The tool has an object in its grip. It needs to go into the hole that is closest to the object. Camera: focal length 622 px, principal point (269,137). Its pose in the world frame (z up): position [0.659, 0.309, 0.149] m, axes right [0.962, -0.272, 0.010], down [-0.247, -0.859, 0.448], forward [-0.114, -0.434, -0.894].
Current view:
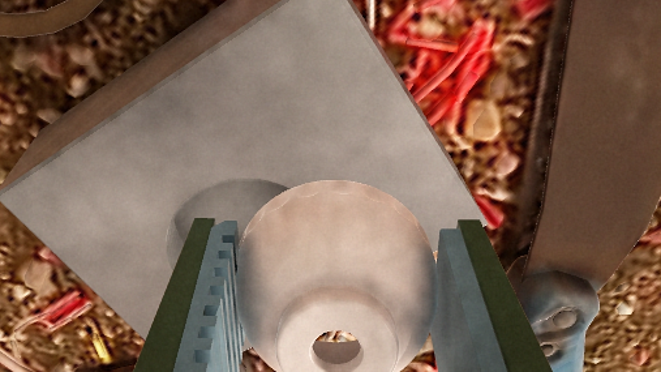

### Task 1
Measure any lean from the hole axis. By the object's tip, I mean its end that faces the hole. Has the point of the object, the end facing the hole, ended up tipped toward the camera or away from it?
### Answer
Away from it
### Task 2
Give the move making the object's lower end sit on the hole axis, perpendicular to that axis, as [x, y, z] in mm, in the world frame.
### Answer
[-20.2, -10.9, 0.0]
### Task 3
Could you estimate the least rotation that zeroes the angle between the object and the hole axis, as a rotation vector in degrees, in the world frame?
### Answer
[8, 3, 0]
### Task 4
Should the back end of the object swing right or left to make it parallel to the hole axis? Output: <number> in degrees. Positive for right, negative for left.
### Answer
+5
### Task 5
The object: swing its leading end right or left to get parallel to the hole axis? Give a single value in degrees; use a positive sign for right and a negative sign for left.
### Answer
-5
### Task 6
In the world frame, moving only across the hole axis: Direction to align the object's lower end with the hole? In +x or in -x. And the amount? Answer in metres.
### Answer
0.0202 m -x
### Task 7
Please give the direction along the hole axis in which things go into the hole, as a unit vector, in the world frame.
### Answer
[0.00, 0.00, -1.00]
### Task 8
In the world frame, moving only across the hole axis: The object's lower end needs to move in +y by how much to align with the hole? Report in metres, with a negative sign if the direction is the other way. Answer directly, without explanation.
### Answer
-0.0109
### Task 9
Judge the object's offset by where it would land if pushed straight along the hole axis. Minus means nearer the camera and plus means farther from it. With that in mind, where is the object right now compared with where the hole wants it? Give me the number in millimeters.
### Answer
-15.1 mm
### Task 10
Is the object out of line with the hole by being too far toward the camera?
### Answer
Yes
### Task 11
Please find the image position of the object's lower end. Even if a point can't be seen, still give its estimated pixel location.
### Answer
(333,268)
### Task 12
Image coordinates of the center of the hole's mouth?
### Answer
(246,248)
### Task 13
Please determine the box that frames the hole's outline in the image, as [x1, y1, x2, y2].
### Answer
[165, 178, 327, 309]
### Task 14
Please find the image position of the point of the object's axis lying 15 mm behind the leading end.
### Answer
(335,319)
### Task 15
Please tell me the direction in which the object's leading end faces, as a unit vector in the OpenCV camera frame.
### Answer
[0.08, -0.34, 0.94]
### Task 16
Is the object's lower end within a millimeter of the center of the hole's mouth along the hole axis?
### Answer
No
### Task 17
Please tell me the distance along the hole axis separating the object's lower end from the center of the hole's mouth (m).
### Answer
0.0275
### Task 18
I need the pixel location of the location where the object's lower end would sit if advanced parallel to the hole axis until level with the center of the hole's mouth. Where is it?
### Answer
(320,188)
